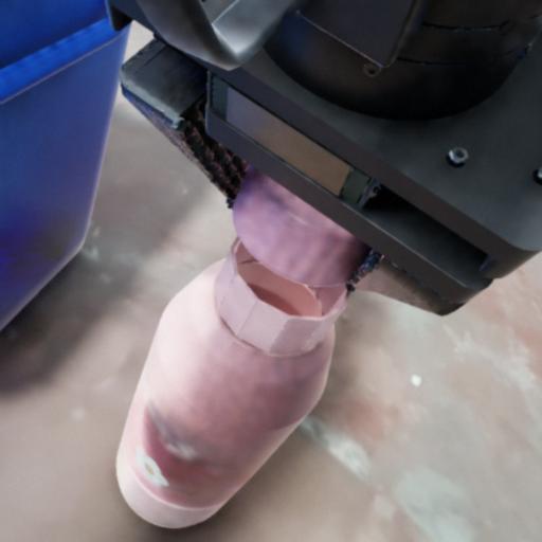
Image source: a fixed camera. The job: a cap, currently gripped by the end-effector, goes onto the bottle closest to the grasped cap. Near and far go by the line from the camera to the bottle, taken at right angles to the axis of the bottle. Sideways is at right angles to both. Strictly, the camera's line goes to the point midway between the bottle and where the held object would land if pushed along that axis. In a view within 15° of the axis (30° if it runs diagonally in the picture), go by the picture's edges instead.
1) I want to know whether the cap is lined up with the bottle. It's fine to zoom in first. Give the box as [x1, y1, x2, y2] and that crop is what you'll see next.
[140, 130, 390, 380]
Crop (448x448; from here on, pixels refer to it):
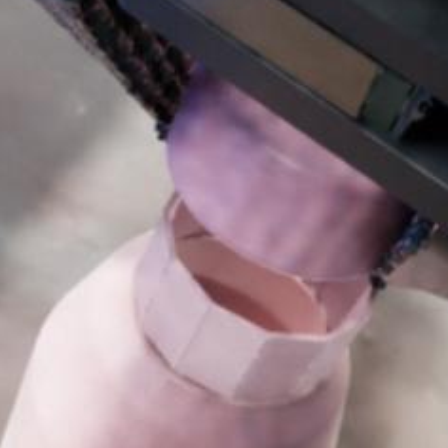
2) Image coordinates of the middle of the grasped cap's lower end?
(284, 188)
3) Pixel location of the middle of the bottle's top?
(274, 245)
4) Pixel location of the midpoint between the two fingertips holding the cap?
(291, 183)
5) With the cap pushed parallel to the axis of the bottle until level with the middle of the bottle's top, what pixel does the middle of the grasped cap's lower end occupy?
(276, 203)
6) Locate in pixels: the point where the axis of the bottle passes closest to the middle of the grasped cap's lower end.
(283, 229)
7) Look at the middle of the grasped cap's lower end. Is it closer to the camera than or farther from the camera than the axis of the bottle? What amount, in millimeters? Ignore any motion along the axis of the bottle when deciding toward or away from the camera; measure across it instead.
11.6 mm farther
